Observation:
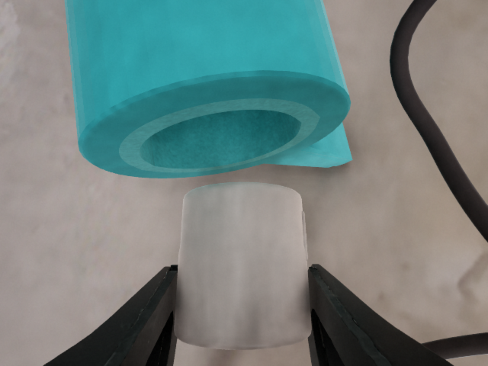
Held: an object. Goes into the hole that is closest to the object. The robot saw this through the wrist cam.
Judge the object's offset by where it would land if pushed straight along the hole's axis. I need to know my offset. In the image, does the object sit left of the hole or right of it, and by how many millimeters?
Right of it, 3.2 mm
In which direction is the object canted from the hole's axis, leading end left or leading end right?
Right
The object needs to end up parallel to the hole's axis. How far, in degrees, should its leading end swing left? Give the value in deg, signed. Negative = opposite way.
11
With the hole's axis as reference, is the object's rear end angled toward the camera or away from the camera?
Toward
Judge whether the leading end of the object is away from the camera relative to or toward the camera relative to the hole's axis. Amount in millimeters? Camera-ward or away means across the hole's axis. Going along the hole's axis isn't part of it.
Away, 21.5 mm
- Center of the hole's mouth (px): (222, 146)
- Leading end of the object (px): (242, 198)
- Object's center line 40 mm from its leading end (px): (242, 321)
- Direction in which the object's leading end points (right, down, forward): [0.00, -0.95, 0.30]
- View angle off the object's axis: 76°
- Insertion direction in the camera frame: [-0.19, -0.97, 0.17]
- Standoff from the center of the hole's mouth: 13.6 mm
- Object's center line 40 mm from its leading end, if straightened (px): (265, 315)
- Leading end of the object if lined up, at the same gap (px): (230, 191)
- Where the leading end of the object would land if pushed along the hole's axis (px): (235, 162)
